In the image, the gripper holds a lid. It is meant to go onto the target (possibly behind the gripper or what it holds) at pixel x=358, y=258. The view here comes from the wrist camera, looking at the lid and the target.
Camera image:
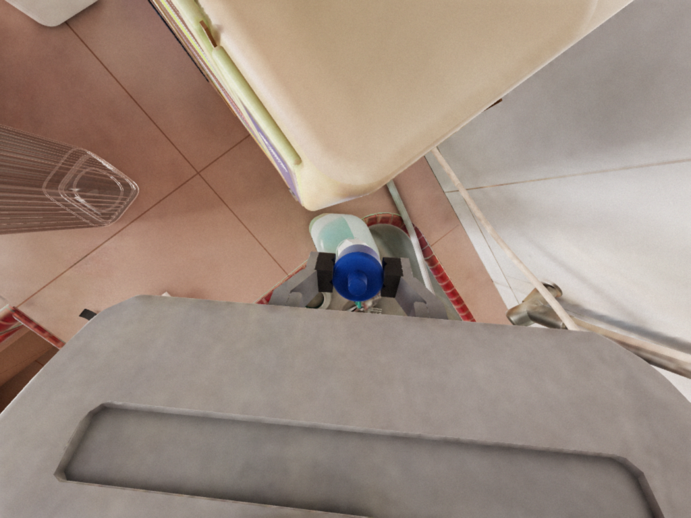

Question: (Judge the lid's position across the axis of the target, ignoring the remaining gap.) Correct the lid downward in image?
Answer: No
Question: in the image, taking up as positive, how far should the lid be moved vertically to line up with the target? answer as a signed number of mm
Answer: +3.1 mm
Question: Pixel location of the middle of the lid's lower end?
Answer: (358, 265)
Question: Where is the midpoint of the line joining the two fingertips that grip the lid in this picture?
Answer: (358, 261)
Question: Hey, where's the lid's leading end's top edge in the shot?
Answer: (358, 243)
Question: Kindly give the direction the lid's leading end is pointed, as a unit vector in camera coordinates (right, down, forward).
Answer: [0.07, -0.25, 0.97]
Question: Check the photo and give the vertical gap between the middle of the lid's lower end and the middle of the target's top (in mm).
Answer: 7.0 mm
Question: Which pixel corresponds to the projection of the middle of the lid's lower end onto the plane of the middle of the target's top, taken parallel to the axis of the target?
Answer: (355, 263)
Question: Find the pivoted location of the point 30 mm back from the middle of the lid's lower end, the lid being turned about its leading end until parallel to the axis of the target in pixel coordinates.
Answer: (372, 279)
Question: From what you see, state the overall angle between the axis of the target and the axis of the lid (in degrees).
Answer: 15.1°
